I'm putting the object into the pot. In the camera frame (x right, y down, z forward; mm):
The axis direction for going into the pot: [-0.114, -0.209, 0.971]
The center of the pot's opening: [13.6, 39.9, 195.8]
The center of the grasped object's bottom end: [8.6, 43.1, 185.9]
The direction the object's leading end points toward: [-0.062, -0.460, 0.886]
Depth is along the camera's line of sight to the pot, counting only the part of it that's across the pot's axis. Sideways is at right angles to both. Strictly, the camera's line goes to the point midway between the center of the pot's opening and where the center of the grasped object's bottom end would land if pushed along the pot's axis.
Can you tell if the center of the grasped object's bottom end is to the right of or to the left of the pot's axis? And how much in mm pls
Left, 6 mm
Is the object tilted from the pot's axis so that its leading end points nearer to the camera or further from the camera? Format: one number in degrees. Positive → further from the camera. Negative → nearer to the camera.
-13
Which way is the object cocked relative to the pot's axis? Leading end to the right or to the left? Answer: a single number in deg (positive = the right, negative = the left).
8
